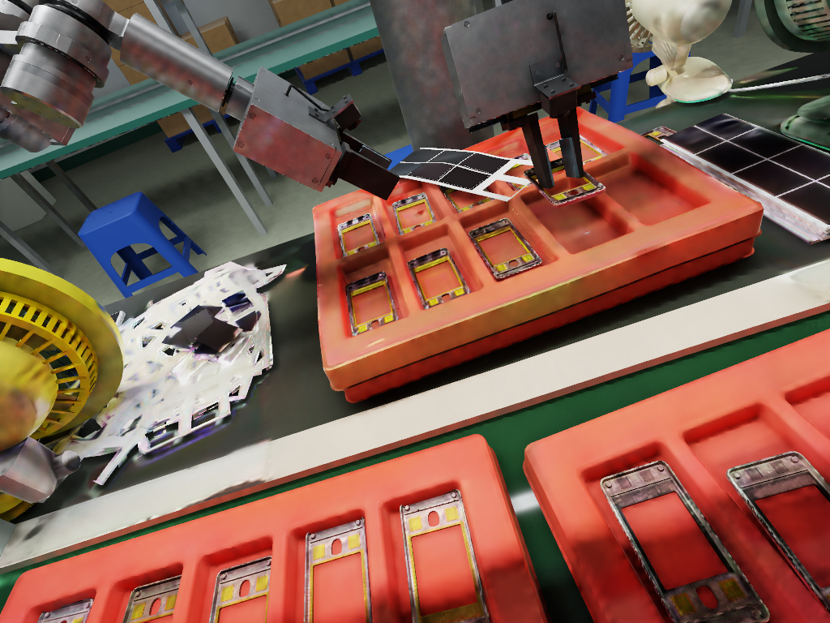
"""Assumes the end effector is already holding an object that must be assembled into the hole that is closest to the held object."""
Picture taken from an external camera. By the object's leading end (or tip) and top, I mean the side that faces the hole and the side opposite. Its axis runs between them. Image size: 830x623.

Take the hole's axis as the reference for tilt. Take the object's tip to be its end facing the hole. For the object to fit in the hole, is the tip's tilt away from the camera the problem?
No

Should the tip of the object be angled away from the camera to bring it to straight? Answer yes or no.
yes

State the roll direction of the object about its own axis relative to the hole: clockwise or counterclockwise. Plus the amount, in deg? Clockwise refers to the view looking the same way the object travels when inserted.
5° clockwise

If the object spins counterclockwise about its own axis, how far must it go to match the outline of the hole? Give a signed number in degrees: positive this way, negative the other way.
5

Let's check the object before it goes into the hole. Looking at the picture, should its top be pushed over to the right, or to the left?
Right

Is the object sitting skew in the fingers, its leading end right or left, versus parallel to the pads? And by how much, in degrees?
Can't tell exactly from this view: probably between 33° left and 15° right. A closer look or another angle would help.

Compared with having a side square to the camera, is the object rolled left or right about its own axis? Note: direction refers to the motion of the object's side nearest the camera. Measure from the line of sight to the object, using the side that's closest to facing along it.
right

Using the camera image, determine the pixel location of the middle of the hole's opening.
(570, 211)

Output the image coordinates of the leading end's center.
(561, 183)

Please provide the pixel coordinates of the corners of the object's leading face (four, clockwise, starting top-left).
(522, 175), (565, 160), (607, 192), (555, 210)

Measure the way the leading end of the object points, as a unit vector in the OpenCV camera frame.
[0.30, 0.74, 0.60]

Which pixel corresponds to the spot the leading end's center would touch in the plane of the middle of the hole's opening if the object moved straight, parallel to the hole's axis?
(562, 209)
